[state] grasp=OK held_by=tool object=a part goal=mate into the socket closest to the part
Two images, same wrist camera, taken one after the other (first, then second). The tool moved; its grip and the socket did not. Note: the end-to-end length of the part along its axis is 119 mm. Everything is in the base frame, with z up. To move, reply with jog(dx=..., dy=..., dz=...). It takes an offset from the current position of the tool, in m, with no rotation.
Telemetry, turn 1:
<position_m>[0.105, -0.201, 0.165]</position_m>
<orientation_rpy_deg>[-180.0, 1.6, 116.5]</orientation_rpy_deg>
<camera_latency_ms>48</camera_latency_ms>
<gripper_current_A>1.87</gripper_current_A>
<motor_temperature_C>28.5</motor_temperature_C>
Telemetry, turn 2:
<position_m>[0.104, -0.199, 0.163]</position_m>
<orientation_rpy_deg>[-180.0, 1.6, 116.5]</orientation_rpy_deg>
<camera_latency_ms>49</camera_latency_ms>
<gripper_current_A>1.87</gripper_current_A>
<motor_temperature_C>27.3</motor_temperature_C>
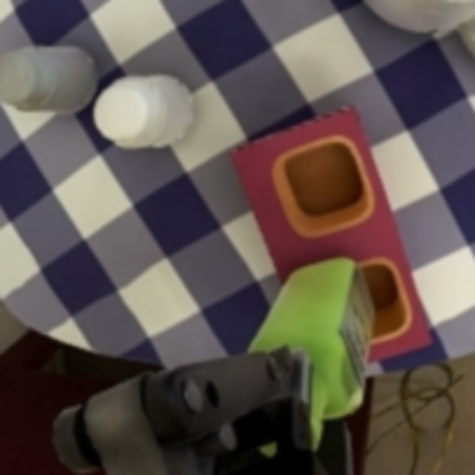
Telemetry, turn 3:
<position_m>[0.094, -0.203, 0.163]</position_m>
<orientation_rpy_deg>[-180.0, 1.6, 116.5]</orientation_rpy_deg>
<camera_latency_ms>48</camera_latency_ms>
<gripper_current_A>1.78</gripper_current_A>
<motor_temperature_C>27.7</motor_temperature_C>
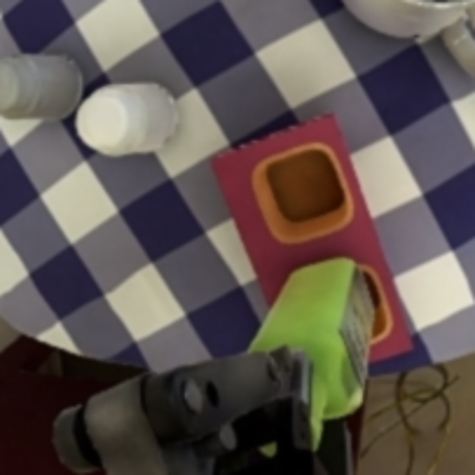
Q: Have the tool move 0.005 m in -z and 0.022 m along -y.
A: jog(dx=0.000, dy=-0.022, dz=-0.005)
